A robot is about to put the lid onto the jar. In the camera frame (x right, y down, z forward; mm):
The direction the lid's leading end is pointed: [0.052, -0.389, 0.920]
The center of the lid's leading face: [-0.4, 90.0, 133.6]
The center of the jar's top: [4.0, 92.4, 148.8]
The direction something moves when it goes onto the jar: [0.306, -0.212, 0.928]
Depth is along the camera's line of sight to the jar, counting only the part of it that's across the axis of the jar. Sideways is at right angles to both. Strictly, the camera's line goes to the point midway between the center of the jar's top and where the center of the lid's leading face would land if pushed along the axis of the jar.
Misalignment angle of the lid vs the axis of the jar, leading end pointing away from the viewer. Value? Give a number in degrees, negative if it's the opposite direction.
-6.0
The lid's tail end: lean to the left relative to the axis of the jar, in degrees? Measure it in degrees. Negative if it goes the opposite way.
-16.8
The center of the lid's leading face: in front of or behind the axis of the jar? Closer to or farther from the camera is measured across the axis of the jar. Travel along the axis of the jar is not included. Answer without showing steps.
in front
